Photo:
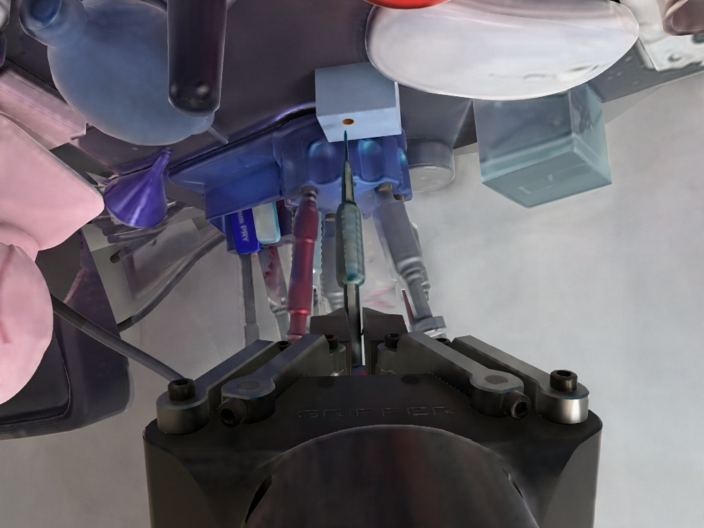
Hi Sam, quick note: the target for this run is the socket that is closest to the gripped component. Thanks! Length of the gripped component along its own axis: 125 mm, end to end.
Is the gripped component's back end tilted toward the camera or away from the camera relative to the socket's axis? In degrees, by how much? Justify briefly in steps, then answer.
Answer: If it were straight, the gripped component would be seen about 63° from end-on
It's seen about 49° from end-on
Its back end leans 63 - 49 = 14° toward the camera, so its leading end points away from the camera
So: Toward, 14°

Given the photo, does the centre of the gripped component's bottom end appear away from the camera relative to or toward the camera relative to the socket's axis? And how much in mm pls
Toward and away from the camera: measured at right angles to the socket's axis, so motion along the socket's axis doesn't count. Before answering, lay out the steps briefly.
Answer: Leading end at (345, 130), socket at (348, 121)
Gap along the axis ≈ 4.8 mm
Pushed straight in, it lands at (345, 121)
Its miss has a component of 0.8 px toward the camera
Scale that way ≈ 1.03 px/mm
Offset = 0.8 / 1.03 = 0.8 mm
So: Toward, 0.8 mm

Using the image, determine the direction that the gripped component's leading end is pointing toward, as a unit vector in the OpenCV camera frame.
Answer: [-0.04, -0.88, 0.48]

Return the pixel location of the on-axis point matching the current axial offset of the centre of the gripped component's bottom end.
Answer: (348, 131)
